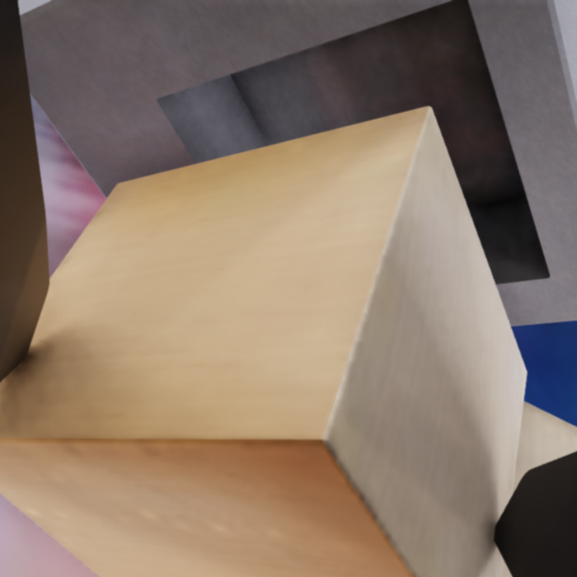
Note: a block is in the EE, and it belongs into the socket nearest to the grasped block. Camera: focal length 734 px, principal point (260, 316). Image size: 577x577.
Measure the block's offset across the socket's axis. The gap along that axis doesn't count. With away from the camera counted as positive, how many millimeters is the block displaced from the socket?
4.7 mm
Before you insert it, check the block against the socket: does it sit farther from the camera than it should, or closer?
Farther
